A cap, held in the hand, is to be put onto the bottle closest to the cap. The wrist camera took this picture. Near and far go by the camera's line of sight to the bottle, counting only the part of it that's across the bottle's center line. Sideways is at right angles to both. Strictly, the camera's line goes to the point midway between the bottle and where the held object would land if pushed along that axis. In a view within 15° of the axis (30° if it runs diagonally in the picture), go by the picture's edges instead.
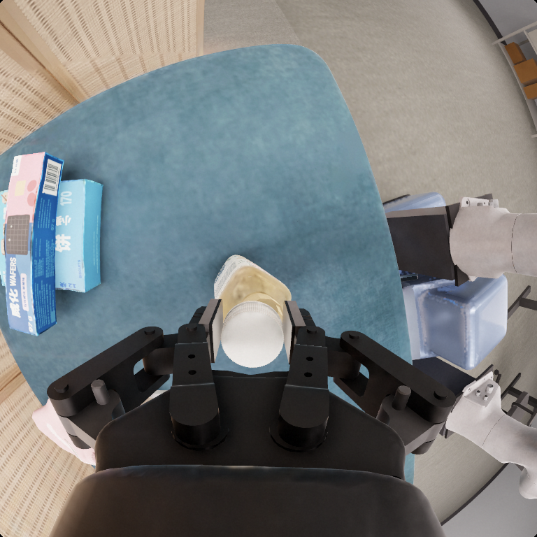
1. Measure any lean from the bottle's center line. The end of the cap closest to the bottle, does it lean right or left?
It leans right.

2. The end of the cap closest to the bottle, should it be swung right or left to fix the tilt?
It should be swung left.

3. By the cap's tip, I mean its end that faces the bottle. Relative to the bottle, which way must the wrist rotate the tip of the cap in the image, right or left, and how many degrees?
Left, 8 degrees

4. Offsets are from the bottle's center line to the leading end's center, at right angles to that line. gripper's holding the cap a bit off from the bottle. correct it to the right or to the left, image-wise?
to the right

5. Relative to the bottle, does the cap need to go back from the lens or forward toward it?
Back from the lens, 7.0 mm.

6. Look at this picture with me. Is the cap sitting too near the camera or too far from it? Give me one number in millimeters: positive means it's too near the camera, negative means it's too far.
+7.0 mm

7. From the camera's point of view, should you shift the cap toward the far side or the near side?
The far side

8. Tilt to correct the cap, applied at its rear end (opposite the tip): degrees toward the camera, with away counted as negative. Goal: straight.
-4°

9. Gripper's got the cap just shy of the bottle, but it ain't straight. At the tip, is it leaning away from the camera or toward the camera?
Away
